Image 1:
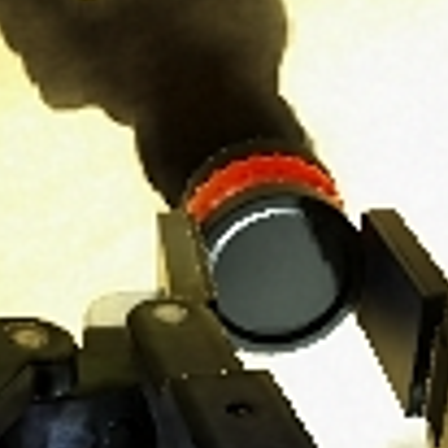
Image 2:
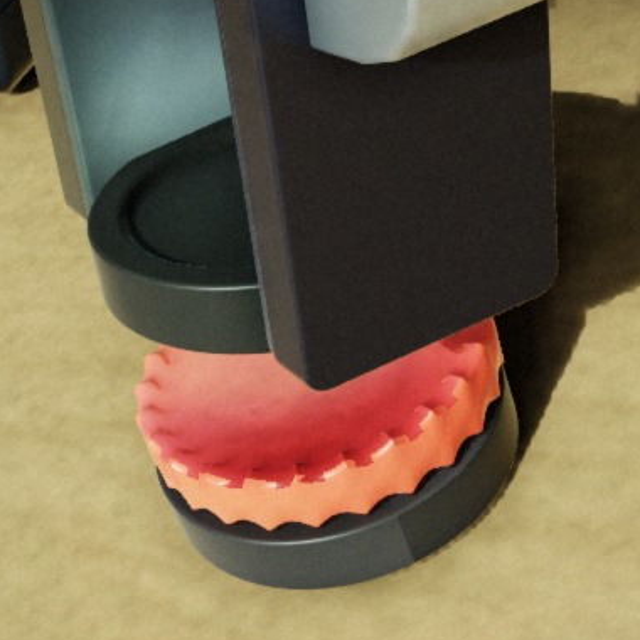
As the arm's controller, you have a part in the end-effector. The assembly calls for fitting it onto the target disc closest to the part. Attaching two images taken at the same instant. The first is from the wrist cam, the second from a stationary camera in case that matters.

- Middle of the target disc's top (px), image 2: (302, 350)
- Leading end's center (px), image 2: (285, 250)
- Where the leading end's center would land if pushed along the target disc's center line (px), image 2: (316, 331)
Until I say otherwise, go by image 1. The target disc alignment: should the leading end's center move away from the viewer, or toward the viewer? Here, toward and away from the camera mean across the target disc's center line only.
Away
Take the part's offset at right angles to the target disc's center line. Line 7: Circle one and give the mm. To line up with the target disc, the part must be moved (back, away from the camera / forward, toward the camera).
Back, away from the camera, 2 mm
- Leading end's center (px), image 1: (273, 262)
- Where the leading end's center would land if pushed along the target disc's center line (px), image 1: (264, 232)
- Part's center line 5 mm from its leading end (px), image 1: (278, 275)
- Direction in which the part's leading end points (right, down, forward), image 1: [-0.03, -0.30, 0.95]
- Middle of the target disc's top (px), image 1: (268, 241)
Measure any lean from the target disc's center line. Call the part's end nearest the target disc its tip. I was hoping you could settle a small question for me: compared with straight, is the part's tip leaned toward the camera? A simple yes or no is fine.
No
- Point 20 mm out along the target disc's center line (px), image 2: (231, 171)
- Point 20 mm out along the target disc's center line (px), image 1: (289, 308)
